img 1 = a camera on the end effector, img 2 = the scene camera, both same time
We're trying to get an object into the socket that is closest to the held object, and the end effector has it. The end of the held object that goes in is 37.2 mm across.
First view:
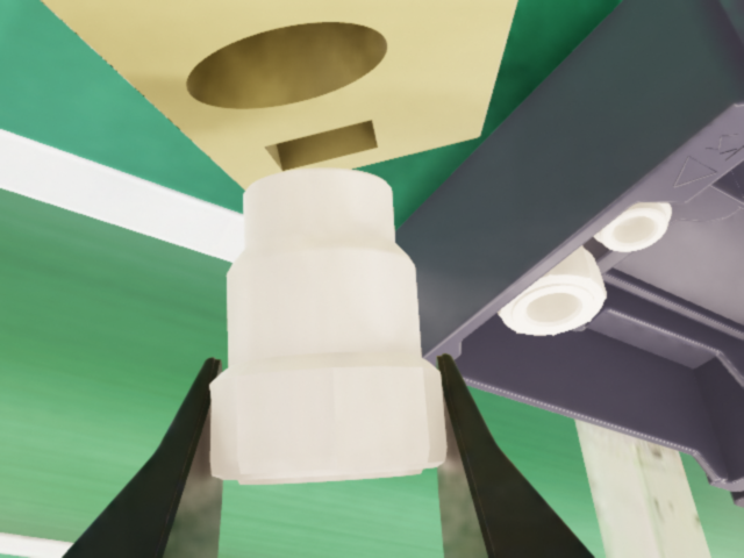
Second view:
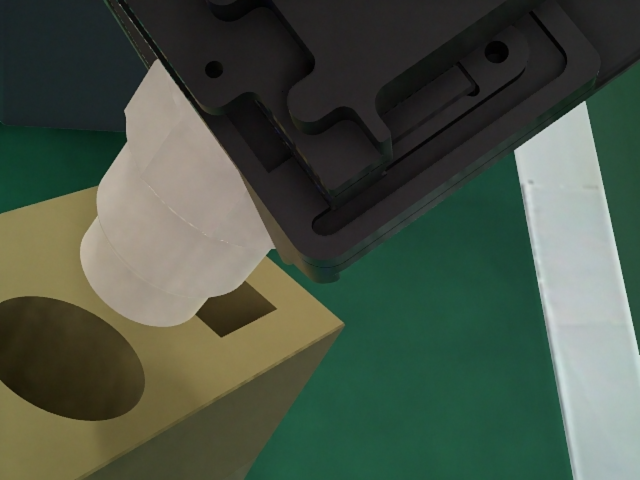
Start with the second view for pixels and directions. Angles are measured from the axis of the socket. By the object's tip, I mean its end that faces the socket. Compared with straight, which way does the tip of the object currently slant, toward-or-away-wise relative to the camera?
Away from the camera
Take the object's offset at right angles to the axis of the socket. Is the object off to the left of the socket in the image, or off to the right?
It's off to the right.
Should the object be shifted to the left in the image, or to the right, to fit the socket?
It should be shifted to the left.
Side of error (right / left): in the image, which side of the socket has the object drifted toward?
Right
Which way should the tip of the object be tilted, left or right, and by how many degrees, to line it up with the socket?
Right, 6 degrees
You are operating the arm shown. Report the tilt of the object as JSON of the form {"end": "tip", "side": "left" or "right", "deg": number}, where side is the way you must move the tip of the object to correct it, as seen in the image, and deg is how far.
{"end": "tip", "side": "right", "deg": 6}
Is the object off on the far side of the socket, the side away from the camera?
Yes
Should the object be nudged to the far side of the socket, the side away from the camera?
No
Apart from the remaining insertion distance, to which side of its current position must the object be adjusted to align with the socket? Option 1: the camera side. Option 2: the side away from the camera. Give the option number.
1
